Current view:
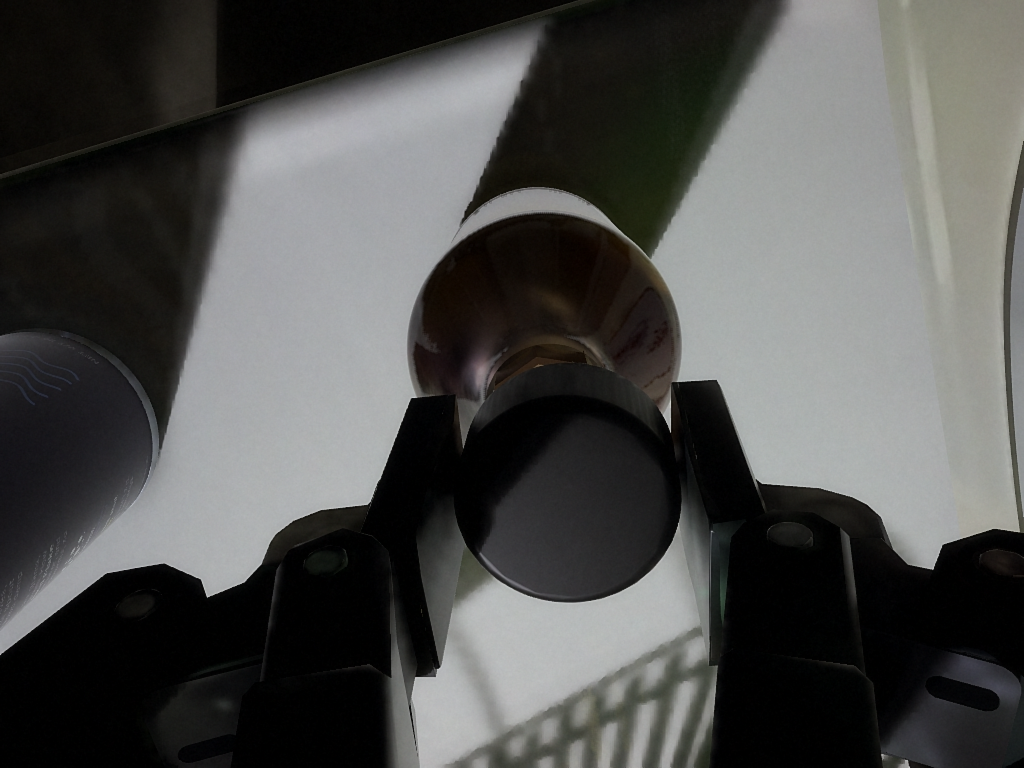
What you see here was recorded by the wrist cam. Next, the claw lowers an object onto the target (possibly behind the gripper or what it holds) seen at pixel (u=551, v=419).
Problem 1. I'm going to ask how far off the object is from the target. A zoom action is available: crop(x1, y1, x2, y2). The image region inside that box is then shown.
crop(410, 220, 810, 620)
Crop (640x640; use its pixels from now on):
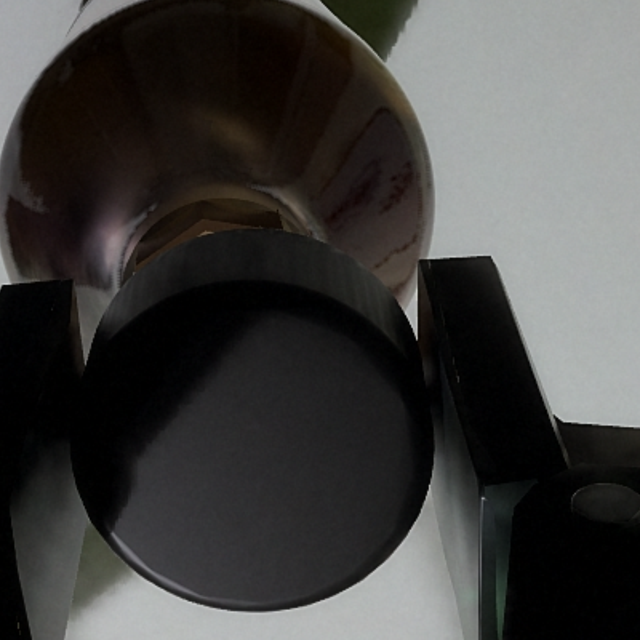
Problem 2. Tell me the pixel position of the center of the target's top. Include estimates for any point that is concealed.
(226, 319)
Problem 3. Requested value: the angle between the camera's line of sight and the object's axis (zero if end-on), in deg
23°
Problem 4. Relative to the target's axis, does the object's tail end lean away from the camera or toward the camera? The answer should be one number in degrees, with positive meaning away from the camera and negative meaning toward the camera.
3
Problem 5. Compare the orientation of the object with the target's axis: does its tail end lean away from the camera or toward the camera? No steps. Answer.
away
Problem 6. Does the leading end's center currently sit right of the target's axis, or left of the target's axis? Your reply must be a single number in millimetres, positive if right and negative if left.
2.0
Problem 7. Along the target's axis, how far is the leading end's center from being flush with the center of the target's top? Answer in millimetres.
41.1 mm
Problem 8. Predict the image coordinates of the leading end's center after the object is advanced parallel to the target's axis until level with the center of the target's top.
(237, 268)
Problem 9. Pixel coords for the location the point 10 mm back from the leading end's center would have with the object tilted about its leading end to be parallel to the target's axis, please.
(259, 427)
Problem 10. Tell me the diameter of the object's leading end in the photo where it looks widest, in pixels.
336 px
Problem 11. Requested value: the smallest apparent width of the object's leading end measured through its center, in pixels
307 px
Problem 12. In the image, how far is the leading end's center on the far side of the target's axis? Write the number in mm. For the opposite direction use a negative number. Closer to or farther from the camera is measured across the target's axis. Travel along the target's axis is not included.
-6.2
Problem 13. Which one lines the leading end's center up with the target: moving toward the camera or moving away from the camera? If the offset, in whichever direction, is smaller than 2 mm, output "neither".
away
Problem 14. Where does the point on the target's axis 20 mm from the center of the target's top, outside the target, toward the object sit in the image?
(232, 375)
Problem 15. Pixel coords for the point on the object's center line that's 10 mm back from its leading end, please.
(251, 432)
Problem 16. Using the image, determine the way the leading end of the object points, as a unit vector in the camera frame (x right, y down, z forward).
[0.08, -0.31, 0.95]
